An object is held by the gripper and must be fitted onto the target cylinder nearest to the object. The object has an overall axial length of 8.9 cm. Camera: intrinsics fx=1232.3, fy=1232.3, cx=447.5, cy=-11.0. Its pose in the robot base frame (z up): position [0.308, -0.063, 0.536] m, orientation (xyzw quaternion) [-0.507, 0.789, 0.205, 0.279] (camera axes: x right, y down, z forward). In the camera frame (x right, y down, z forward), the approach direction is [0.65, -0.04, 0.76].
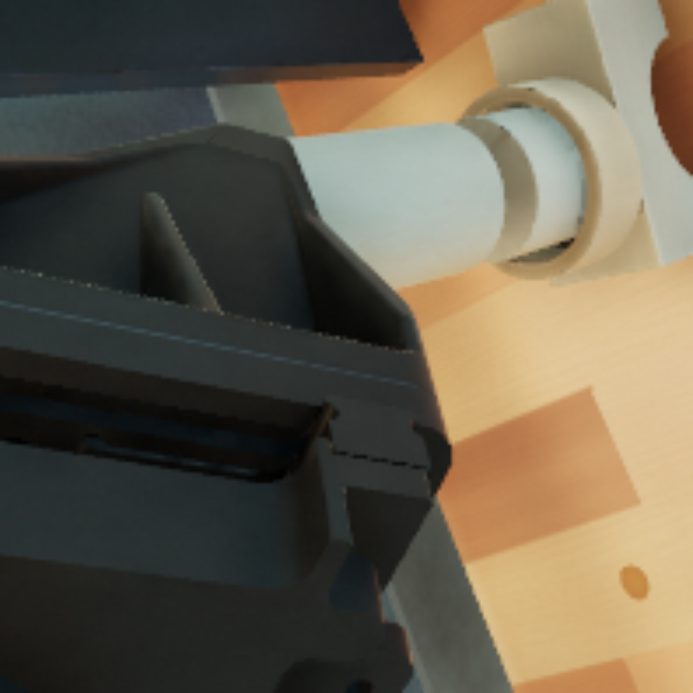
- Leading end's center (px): (446, 197)
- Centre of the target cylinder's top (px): (479, 190)
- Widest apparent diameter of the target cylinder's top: 148 px
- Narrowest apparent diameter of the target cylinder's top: 110 px
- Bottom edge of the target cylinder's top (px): (498, 263)
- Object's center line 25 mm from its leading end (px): (354, 213)
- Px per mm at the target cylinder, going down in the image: 5.1
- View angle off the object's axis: 41 deg
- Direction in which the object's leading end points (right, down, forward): [0.65, 0.01, 0.76]
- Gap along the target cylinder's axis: 9.4 mm
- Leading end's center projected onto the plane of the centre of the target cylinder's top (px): (477, 189)
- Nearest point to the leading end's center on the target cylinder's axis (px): (448, 198)

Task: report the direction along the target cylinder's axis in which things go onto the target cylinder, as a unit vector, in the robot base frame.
[0.00, 0.00, -1.00]

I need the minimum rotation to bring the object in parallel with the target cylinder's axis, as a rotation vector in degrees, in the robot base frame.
[-1, -3, 0]

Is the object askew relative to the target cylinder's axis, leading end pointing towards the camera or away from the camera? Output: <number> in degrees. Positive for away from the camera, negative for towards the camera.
1

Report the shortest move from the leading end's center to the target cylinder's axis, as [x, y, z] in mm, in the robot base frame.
[-0.3, -0.5, 0.0]

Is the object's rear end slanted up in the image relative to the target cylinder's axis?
Yes

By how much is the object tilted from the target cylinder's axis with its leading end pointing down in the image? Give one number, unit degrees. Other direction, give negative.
3
